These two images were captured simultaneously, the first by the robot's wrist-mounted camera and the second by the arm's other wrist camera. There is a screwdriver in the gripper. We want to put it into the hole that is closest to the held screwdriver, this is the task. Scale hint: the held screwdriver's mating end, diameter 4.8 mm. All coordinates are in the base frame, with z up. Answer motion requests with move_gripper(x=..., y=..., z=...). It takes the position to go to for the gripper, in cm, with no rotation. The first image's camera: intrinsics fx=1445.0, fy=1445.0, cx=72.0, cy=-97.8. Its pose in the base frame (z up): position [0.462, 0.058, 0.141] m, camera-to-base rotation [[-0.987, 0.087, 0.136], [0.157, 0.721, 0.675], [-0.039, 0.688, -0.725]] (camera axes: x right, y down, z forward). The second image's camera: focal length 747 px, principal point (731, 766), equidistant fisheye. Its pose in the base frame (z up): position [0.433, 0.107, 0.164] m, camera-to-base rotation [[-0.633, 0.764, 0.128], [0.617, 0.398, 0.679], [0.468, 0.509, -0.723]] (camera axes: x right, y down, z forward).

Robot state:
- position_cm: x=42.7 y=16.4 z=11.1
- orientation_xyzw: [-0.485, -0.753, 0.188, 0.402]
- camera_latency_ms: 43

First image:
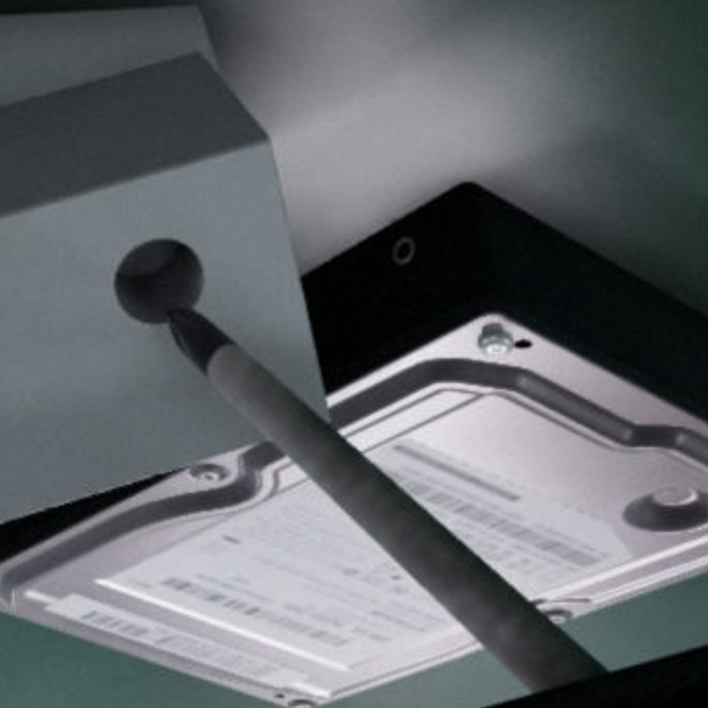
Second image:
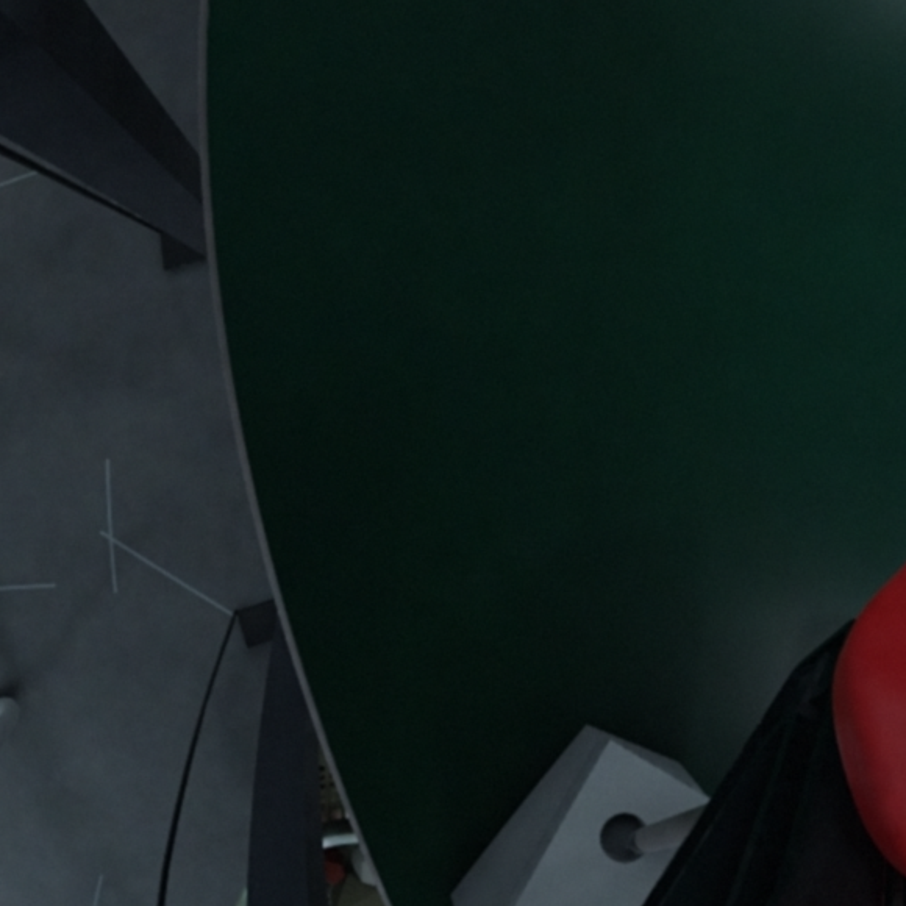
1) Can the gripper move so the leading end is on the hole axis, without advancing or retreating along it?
move_gripper(x=42.7, y=16.4, z=11.1)
